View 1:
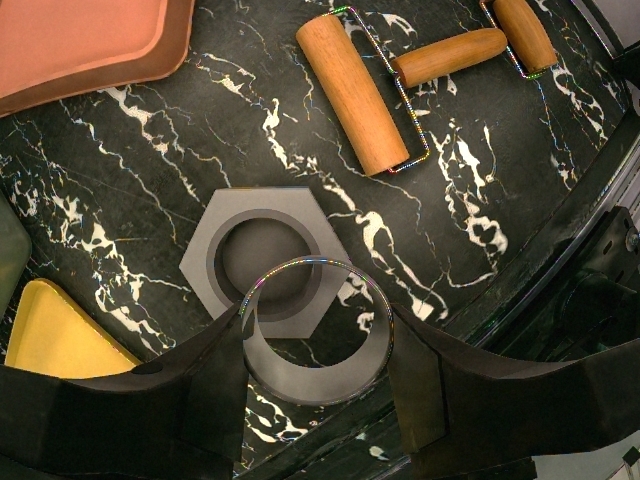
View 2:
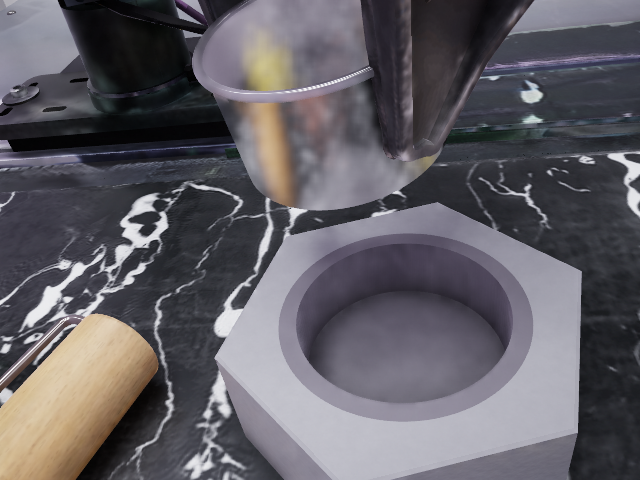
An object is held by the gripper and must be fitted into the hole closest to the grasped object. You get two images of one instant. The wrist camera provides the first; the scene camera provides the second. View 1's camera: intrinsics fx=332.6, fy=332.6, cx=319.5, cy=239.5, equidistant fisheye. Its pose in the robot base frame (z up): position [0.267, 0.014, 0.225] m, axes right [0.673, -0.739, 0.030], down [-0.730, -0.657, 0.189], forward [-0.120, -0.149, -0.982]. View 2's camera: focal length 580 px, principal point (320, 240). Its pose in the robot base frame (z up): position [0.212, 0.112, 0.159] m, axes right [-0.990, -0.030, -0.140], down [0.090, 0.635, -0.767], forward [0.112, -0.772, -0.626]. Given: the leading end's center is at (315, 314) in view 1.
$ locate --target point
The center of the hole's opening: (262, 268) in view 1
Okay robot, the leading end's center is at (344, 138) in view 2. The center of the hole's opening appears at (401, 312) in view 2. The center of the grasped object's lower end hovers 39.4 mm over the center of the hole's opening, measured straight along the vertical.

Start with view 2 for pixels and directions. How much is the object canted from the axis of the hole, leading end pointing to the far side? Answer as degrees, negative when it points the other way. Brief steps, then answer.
Leading end at (344, 138)
30 mm back along its center line: (317, 39)
If it were straight, that would be at (330, 31)
The difference has a component of 4.9 px to the near side
At about 1.47 px/mm, that's 4.9 / 1.47 = 3.3 mm
Its rear end leans asin(3.3 / 30) = 6° that way, so its leading end points to the far side
Answer: 6
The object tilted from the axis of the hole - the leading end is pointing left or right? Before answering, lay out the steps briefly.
Leading end at (344, 138)
30 mm back along its center line: (317, 39)
If it were straight, that would be at (330, 31)
The difference has a component of 13.6 px left
At about 4.1 px/mm, that's 13.6 / 4.1 = 3.3 mm
Its rear end leans asin(3.3 / 30) = 6° that way, so its leading end points right
Answer: Right
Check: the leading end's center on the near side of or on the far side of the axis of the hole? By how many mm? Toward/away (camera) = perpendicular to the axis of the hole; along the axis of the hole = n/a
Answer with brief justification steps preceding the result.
View 2: leading end at (344, 138), hole at (401, 312)
View 1: leading end at (315, 314), hole at (262, 268)
Let g be the gap along the axis, d the offset away from view 2's camera, and s the offset to the right in view 2
s ≈ -10.4 mm
In view 2 it looks 48.8 mm out along the axis: 0.68 g + 0.73 d + 0.03 s = 48.8
In view 1 it looks 32.0 mm across the axis (right is positive): 0.97 d - 0.22 s = 32.0
Solving: g = 39.3 mm, d = 30.6 mm
Answer: Far side, 30.6 mm
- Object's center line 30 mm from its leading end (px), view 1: (315, 333)
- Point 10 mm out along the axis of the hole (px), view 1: (260, 273)
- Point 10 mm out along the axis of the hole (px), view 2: (399, 286)
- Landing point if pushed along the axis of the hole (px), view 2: (358, 246)
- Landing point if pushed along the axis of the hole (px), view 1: (314, 287)
